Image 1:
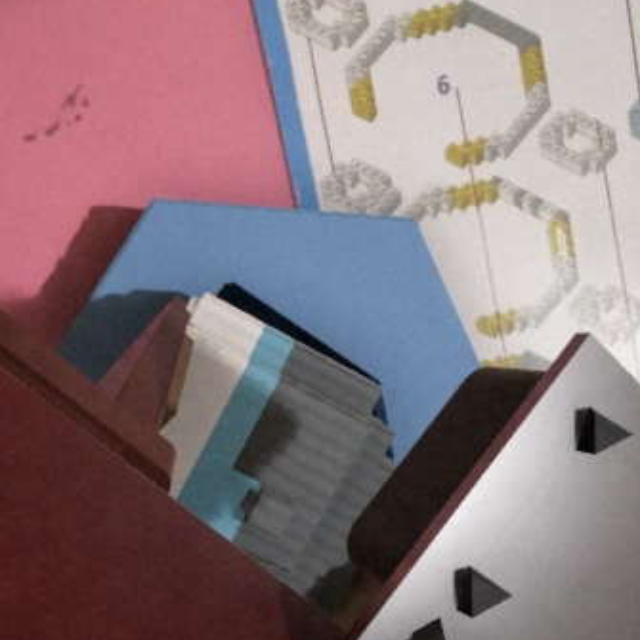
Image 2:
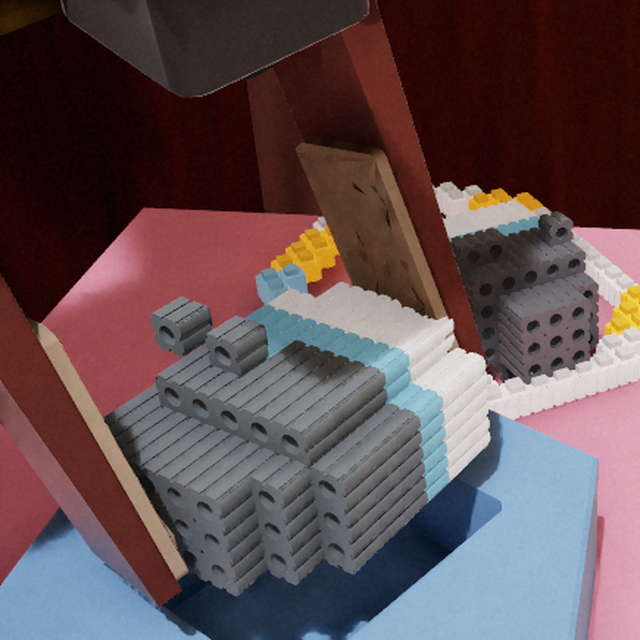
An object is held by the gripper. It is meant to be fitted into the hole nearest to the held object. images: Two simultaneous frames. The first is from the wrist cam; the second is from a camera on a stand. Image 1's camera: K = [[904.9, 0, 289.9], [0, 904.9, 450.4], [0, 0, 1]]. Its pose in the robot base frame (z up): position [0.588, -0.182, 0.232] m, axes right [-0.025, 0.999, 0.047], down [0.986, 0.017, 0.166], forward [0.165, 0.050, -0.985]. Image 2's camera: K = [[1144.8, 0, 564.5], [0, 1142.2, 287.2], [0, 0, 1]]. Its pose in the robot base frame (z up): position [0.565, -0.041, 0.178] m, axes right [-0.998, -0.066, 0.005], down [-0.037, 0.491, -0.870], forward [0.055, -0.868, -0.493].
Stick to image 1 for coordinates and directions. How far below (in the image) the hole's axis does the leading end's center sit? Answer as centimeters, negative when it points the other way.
0.05
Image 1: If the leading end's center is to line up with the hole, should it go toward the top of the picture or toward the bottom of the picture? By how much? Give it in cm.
up, 0.05 cm
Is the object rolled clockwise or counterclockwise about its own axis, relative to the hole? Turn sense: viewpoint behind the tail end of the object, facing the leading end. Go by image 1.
counterclockwise
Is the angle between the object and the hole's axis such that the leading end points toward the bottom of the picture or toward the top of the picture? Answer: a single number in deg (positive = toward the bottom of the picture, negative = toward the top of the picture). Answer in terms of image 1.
-1
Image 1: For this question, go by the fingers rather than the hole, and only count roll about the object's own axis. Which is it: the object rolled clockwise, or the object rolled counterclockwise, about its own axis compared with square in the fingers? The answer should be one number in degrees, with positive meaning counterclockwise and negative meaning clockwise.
13
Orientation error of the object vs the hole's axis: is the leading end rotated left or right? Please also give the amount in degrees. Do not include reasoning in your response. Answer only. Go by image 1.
left, 1°
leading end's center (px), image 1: [261, 442]
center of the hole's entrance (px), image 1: [270, 433]
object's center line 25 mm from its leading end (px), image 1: [265, 470]
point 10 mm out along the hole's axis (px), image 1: [271, 440]
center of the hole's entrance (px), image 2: [312, 533]
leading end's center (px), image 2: [306, 482]
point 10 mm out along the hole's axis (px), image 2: [306, 484]
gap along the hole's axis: 0.88 cm
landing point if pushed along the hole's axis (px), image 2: [312, 525]
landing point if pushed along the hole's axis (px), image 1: [260, 435]
